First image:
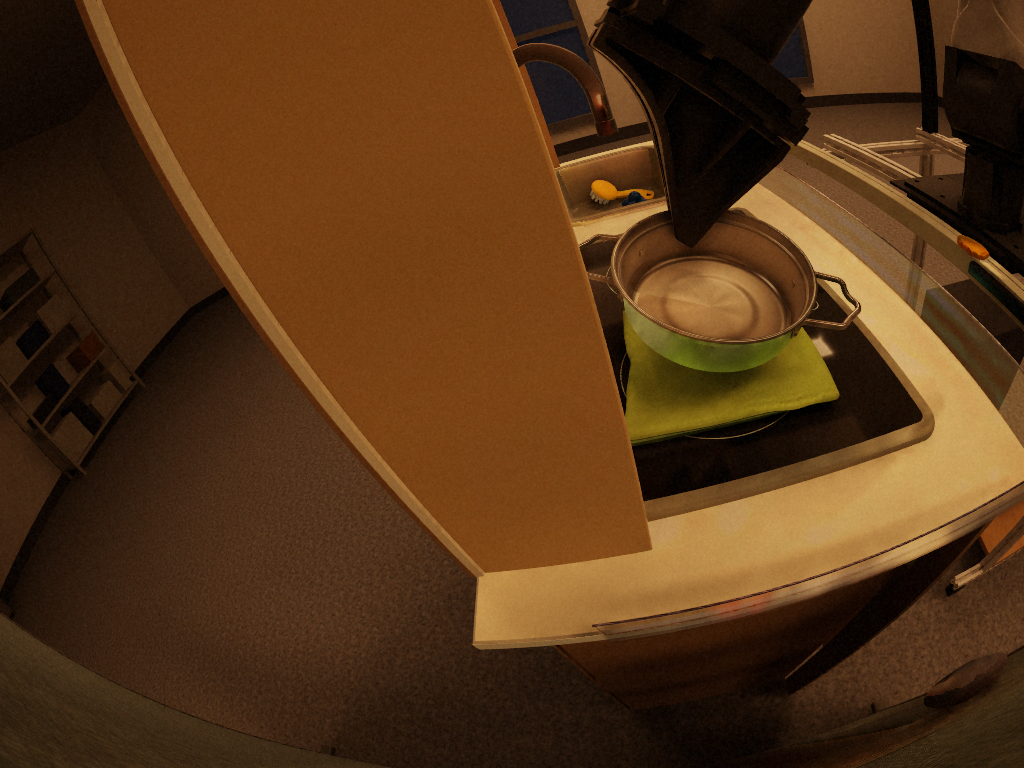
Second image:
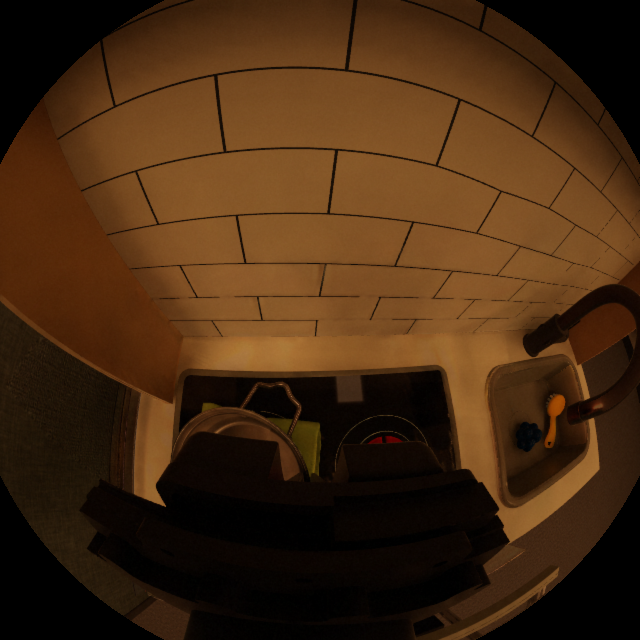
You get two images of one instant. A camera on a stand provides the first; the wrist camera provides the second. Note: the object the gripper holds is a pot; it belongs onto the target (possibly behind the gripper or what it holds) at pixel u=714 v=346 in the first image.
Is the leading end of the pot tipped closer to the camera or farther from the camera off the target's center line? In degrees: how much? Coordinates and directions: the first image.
Farther, 9°
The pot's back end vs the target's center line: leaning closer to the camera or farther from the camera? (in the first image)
Closer
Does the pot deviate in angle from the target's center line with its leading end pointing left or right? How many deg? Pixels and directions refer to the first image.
Left, 10°
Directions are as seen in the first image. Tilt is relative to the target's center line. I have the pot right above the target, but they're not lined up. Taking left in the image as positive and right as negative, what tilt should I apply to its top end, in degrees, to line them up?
10°
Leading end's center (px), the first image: (709, 308)
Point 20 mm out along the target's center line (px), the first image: (711, 315)
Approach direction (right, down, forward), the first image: [0.33, 0.71, 0.62]
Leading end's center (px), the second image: (249, 473)
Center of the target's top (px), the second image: (253, 471)
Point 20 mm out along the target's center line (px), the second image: (248, 473)
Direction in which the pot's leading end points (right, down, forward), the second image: [0.12, 0.37, 0.92]
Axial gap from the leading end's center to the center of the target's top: 23.6 mm
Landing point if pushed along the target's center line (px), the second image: (255, 470)
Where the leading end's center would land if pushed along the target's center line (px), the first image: (712, 344)
